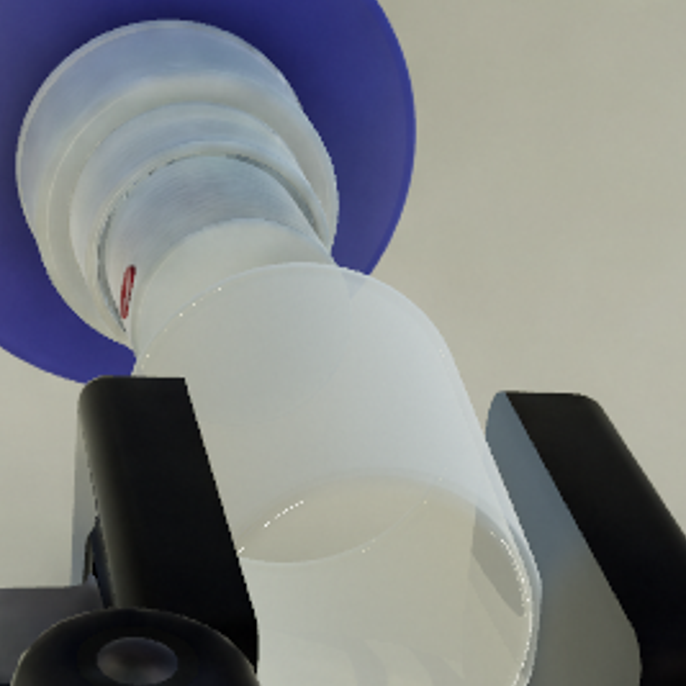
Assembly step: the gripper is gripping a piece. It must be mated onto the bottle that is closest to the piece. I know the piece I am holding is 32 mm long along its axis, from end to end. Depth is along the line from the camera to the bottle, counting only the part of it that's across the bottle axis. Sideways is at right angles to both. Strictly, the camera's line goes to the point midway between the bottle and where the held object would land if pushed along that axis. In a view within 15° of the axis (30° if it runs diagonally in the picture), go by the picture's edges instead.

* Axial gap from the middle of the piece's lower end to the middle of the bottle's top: 14.9 mm
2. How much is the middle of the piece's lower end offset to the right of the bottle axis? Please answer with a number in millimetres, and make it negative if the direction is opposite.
0.3
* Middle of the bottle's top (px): (242, 326)
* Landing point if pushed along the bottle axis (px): (258, 348)
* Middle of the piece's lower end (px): (291, 419)
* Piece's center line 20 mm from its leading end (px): (337, 547)
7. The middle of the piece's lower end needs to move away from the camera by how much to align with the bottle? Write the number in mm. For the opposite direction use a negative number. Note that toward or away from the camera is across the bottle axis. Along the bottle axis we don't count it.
-2.2
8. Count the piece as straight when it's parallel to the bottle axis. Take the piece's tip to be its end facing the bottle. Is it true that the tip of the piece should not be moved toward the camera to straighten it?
Yes
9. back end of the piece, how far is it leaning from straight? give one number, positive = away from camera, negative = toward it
+2°
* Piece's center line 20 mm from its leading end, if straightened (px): (345, 534)
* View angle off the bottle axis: 22°
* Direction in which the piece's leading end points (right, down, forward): [0.02, -0.33, 0.94]
